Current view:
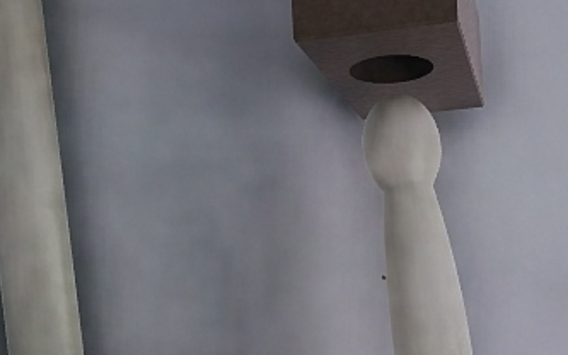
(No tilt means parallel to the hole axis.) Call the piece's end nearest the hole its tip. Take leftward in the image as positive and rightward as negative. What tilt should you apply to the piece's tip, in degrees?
-6°

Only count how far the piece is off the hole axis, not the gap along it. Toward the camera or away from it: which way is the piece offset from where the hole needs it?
Away

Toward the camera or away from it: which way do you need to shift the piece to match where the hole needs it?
Toward
